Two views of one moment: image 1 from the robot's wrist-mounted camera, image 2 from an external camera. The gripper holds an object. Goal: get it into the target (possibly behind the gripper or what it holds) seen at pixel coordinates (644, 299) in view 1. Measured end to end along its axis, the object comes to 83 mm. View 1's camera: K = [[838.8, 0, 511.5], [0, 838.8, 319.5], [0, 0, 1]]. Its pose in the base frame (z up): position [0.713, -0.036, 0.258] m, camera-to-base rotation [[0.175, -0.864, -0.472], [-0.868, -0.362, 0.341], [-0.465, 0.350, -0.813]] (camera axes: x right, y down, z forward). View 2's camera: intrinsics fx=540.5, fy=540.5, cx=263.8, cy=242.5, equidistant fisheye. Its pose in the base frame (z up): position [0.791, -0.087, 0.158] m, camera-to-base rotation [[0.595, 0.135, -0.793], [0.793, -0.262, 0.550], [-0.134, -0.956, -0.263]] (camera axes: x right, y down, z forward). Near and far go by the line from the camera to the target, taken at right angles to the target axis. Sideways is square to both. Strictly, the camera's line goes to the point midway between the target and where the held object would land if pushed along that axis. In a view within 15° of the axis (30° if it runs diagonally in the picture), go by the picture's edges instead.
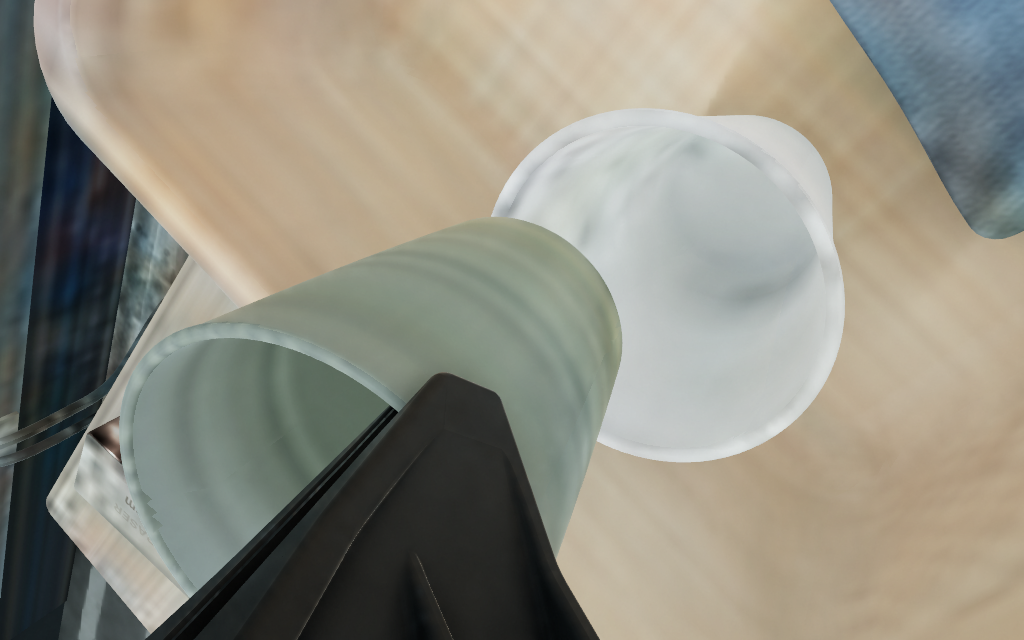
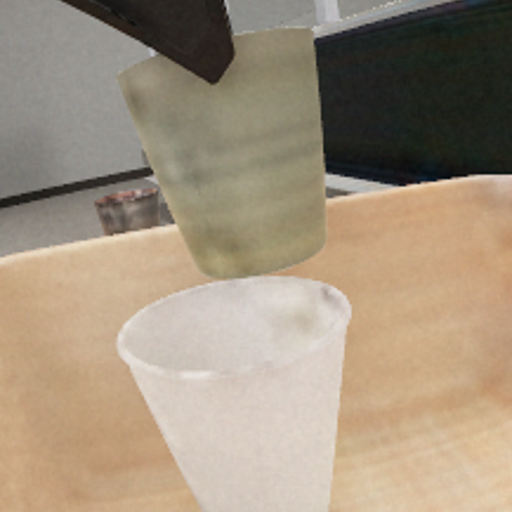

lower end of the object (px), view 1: [517, 320]
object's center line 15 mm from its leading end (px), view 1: [489, 349]
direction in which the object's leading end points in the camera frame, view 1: [0.42, -0.43, 0.80]
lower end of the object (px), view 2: [262, 256]
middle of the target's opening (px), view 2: [232, 316]
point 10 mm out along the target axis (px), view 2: [228, 291]
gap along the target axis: 14.4 mm
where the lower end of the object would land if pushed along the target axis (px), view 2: [267, 290]
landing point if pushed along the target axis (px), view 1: [543, 300]

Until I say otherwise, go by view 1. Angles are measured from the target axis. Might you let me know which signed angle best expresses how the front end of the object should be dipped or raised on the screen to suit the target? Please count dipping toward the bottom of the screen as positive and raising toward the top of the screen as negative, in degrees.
+5°

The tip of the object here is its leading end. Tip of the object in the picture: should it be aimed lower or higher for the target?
lower

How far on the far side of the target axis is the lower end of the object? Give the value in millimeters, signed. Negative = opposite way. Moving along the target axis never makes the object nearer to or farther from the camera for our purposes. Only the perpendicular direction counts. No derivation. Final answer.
+21.6

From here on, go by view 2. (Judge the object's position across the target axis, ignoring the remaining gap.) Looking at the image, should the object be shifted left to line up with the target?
Yes

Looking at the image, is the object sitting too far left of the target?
No

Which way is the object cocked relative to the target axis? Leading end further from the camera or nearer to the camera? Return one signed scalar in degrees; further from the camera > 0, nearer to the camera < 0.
-1

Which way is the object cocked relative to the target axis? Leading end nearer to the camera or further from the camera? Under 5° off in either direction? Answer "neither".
neither

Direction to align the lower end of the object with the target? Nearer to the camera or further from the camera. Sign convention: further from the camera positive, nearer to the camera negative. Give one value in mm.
-21.8
